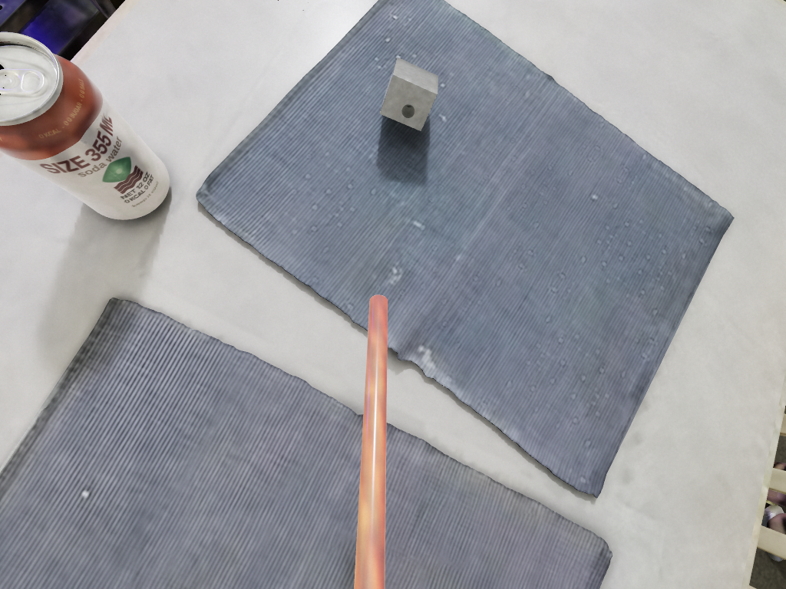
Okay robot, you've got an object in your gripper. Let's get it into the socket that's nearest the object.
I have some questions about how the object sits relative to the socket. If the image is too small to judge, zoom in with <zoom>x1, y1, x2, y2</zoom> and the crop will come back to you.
<zoom>260, 70, 580, 390</zoom>
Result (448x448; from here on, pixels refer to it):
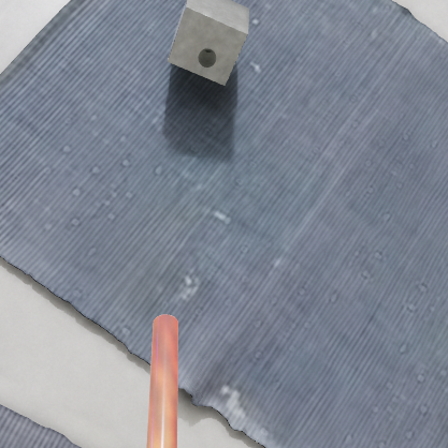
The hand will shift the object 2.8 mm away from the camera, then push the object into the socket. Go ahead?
Not yet. Tilt the object's back end 5° left and 2° away from the camera, pivoting on its leading end. Then make that move, and slide it straight in.
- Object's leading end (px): (165, 322)
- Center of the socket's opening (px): (207, 58)
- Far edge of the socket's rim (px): (205, 67)
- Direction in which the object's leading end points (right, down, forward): [0.00, -0.75, 0.67]
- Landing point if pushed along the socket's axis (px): (207, 53)
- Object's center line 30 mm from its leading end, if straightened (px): (154, 398)
